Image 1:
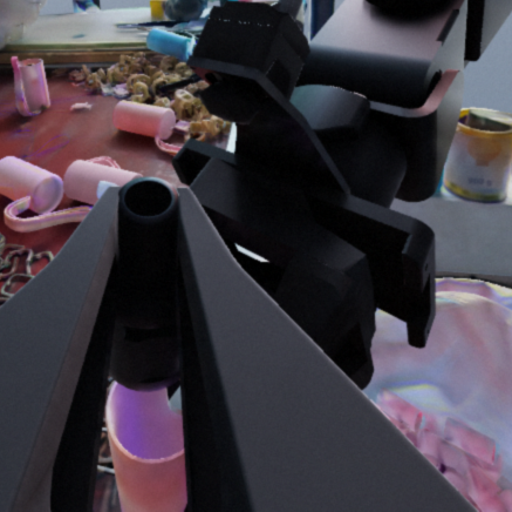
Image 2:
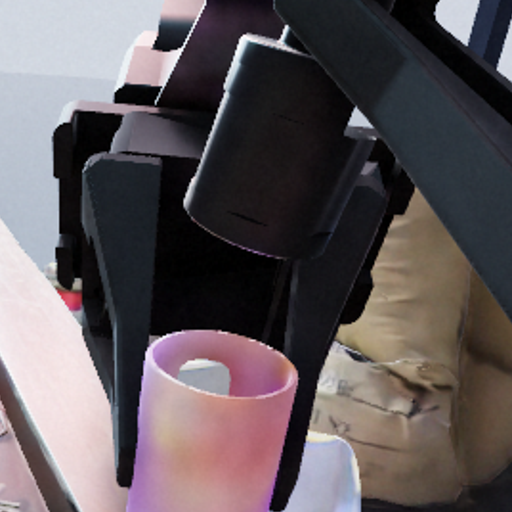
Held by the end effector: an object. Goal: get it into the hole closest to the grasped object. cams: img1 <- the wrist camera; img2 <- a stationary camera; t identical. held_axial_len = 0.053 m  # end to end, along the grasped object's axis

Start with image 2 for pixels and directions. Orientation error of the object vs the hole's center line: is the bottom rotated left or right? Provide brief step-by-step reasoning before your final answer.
Bottom at [251, 228]
20 mm back along its center line: [294, 123]
If it were straight, that would be at [271, 118]
The difference has a component of 23.5 px right
At about 5.88 px/mm, that's 23.5 / 5.88 = 4.0 mm
Its tail end leans asin(4.0 / 20) = 12° that way, so its bottom points left
Answer: Left
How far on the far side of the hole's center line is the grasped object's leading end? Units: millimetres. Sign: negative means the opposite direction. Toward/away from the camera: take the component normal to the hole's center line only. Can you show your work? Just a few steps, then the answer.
Image 2: bottom at [251, 228], hole at [221, 361]
Image 1: bottom at [147, 337], hole at [156, 404]
Let g be the gap along the axis, d the offset away from image 2's camera, and s the offset to the right in image 2
s ≈ 1.3 mm
In image 2 it looks 25.5 mm out along the axis: 0.9 g + 0.44 d = 25.5
In image 1 it looks -0.2 mm across the axis (right is positive): 0.85 d + 0.53 s = -0.2
Solving: g = 28.8 mm, d = -1.0 mm
Answer: -1.0
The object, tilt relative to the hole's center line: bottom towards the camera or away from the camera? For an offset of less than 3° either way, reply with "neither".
neither
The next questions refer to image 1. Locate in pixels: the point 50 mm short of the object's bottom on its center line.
[148, 206]
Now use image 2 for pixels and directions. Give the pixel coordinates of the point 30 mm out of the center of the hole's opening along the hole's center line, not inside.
[245, 219]
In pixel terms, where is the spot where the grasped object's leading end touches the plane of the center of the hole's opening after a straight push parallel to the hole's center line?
[227, 364]
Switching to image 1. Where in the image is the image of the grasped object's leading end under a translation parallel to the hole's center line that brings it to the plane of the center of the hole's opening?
[156, 410]
